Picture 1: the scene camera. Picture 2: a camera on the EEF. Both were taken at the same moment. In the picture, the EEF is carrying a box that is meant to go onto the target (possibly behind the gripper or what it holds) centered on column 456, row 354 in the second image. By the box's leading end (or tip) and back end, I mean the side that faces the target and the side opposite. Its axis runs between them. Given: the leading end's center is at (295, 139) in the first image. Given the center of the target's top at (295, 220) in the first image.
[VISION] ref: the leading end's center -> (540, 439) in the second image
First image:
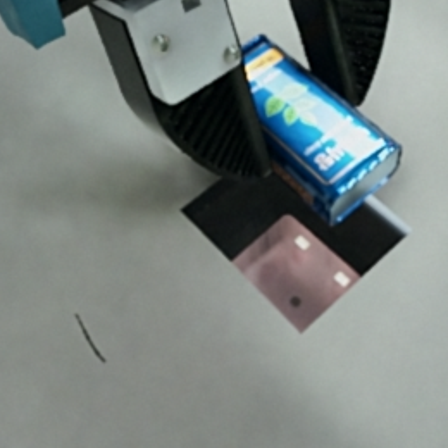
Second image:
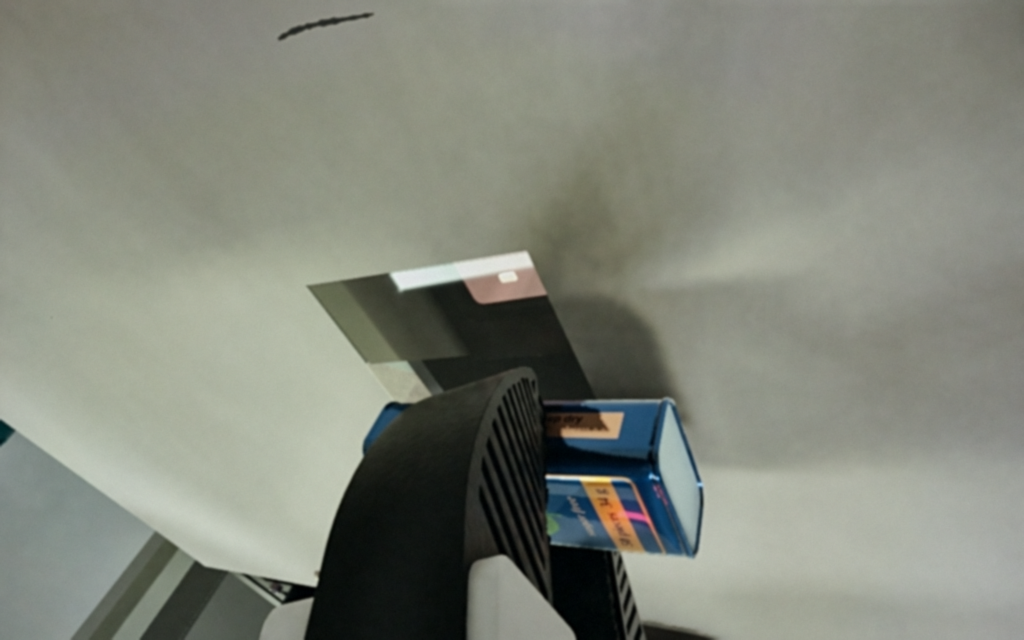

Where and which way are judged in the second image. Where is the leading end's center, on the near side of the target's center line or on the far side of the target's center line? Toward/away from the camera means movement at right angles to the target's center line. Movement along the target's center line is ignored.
Far side

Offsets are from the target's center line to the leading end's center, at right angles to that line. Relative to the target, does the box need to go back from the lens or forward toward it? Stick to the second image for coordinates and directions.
Forward toward the lens, 2.2 mm.

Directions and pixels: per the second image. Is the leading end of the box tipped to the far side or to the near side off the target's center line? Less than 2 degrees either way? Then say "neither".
neither

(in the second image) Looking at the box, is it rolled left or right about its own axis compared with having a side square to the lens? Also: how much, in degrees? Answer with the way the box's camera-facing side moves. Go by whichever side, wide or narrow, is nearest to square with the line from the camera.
33 degrees left
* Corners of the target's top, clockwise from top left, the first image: (177, 210), (290, 124), (414, 230), (301, 335)
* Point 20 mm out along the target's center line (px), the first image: (295, 194)
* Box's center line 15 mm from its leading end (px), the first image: (295, 117)
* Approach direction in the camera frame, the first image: [-0.03, 0.63, 0.78]
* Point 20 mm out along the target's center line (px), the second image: (426, 410)
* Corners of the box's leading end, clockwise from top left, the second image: (393, 396), (671, 392), (704, 487), (449, 471)
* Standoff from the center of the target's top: 12.9 mm
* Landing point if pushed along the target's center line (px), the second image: (552, 402)
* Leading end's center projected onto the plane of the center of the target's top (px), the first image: (295, 156)
